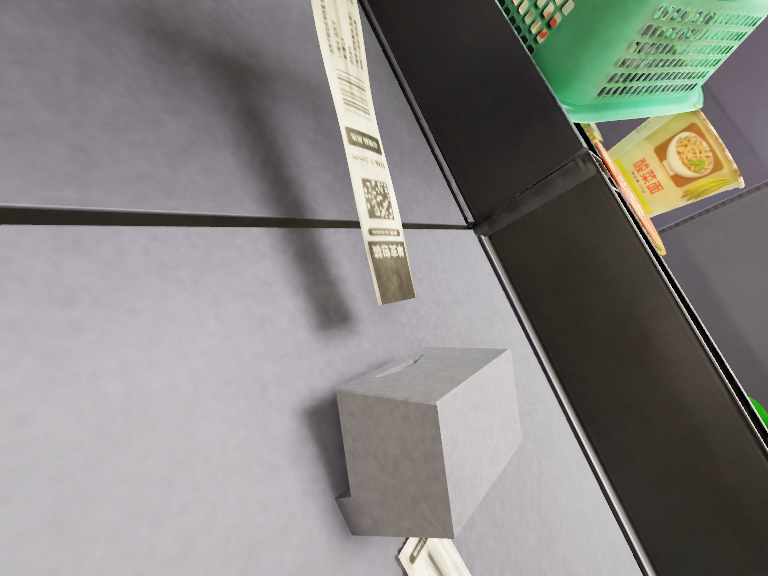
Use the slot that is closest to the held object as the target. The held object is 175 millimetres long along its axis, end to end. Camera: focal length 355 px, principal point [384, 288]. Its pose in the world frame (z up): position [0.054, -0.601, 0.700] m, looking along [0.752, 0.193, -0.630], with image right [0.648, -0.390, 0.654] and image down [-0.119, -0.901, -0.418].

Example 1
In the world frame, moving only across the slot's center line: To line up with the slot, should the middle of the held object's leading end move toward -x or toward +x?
-x
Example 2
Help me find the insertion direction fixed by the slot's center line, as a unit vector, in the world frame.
[0.00, -0.94, -0.35]
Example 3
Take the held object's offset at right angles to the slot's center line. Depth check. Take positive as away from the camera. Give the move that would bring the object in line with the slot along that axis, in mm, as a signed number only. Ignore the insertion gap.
-4.0
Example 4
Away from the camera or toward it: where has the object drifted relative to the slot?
Away from it
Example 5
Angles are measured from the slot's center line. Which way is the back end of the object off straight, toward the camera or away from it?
Away from the camera, by 5°.
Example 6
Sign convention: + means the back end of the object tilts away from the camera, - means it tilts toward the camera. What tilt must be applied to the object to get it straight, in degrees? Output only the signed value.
-5
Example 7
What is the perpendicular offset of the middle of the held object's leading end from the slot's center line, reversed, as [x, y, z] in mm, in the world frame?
[-3.9, -0.5, 1.4]
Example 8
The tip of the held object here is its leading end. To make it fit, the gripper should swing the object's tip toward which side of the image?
Left
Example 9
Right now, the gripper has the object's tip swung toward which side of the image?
Right
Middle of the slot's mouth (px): [405, 365]
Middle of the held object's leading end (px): [400, 301]
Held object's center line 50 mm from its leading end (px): [375, 180]
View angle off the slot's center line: 75°
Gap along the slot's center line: 24.9 mm
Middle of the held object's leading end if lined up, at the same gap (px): [397, 302]
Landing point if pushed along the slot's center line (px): [408, 362]
